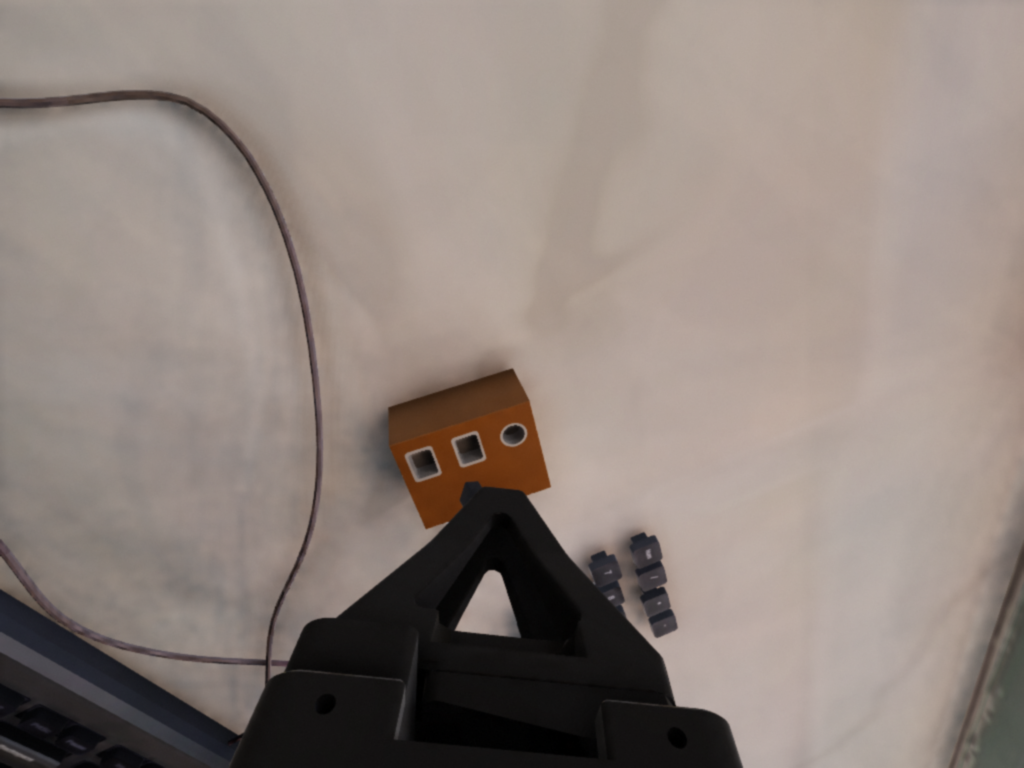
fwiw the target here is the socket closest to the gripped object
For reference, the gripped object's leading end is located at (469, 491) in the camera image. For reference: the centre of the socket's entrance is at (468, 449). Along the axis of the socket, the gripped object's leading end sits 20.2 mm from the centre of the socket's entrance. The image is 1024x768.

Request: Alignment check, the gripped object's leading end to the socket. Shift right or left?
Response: right

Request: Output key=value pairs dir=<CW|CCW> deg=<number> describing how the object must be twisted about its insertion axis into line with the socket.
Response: dir=CCW deg=31

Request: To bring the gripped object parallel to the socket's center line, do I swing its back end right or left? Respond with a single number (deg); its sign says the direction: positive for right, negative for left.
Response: -13

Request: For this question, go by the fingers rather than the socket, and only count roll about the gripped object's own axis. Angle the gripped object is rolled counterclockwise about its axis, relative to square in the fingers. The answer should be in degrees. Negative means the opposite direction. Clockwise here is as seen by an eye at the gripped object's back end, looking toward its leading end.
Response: -12

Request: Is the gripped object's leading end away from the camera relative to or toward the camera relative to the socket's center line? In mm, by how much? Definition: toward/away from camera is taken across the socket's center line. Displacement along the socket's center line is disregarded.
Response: away, 2.9 mm

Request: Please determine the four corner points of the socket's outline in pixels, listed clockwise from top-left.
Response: (453, 441), (475, 433), (483, 457), (462, 464)

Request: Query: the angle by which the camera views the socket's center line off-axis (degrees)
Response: 35°

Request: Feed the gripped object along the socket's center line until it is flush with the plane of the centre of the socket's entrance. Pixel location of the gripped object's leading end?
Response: (461, 457)

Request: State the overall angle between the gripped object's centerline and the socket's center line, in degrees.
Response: 15°
